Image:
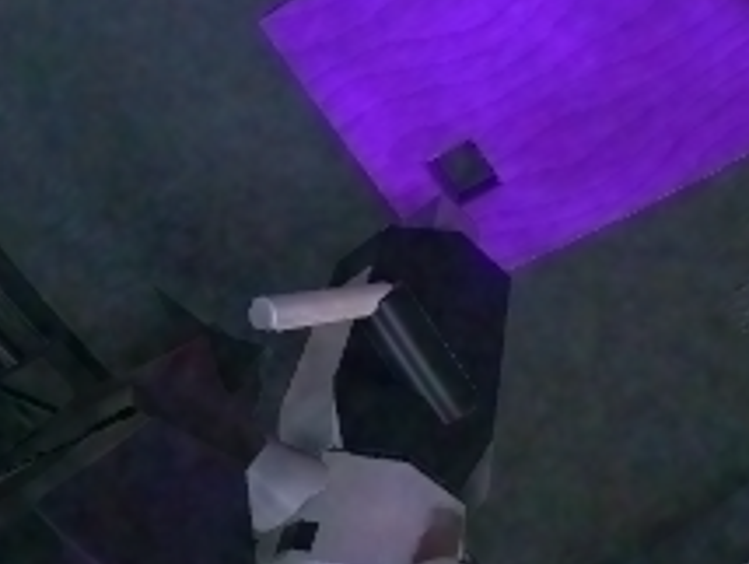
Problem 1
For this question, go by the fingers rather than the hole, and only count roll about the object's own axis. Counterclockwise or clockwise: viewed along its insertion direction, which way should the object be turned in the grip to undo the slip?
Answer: It should be turned clockwise in the grip.
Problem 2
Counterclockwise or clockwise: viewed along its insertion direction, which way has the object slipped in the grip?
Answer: It has slipped counterclockwise in the grip.
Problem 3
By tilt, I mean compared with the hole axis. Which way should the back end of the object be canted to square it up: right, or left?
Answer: It should be canted left.
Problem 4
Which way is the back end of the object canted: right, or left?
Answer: It's canted right.
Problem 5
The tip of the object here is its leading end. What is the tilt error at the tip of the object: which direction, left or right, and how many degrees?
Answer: Left, 5.7°
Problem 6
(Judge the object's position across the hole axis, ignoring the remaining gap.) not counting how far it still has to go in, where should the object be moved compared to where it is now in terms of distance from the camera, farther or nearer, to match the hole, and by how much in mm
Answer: farther, 7 mm
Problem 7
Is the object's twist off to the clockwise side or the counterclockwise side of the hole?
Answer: counterclockwise
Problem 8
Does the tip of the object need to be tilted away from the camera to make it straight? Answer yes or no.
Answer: no
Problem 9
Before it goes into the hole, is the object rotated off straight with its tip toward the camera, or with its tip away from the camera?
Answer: It's rotated with its tip away from the camera.
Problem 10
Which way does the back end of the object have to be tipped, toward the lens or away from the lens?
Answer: Away from the lens
